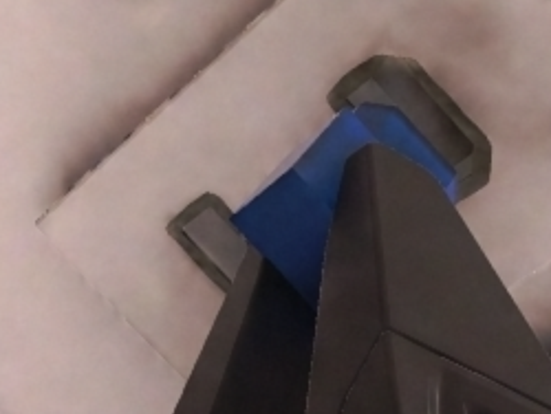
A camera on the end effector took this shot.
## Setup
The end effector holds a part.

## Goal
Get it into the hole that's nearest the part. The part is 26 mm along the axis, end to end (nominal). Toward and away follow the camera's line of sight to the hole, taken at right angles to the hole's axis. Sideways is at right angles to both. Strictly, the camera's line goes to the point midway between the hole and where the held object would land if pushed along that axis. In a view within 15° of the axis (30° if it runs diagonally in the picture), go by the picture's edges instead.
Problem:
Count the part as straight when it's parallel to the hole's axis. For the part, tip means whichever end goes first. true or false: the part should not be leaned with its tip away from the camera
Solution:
false
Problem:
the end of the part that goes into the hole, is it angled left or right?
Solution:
right
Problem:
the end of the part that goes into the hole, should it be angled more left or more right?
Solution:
left
